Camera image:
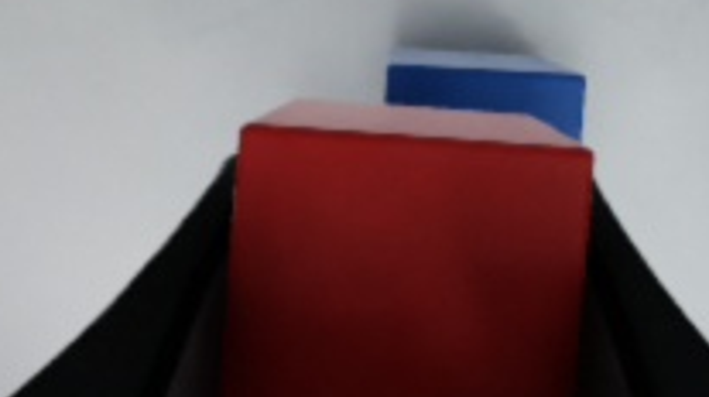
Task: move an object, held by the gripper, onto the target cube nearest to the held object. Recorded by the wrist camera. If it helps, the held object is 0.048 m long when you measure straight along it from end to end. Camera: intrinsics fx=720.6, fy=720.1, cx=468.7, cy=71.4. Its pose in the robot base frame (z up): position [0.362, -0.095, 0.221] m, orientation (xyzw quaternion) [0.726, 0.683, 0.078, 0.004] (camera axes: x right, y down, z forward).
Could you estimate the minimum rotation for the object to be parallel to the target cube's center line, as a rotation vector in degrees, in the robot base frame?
[-1, 4, 0]
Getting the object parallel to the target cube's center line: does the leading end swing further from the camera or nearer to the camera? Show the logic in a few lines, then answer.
If it were straight, the object would be seen about 18° from end-on
It's seen about 14° from end-on
Its back end leans 18 - 14 = 4° nearer to the camera, so its leading end points further from the camera
Answer: nearer
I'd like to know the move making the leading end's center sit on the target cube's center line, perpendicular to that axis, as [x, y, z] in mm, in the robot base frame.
[-1.7, 19.2, 0.0]
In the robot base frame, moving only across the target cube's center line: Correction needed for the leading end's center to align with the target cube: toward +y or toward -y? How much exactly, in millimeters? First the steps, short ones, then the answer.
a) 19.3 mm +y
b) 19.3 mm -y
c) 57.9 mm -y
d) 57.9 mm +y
Move to the right ≈ 19.2 mm, along [-0.21, 0.98, 0.00]
Move further from the camera ≈ 2.3 mm, along [0.98, 0.21, 0.00]
y: 19.2 × 0.98 + 2.3 × 0.21 = 19.3 mm
Answer: a
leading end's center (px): [405, 219]
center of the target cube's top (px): [482, 168]
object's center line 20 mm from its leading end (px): [406, 247]
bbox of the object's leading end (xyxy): [275, 96, 533, 338]
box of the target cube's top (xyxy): [375, 63, 588, 267]
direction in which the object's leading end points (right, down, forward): [-0.09, -0.04, 0.99]
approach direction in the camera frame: [-0.11, -0.11, 0.99]
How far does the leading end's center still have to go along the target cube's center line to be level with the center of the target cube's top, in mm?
Hard to tell at this size: roughly 25 to 44 mm. A closer look would settle it.
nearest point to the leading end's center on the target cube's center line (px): [500, 203]
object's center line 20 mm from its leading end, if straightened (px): [408, 256]
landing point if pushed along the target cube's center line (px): [403, 181]
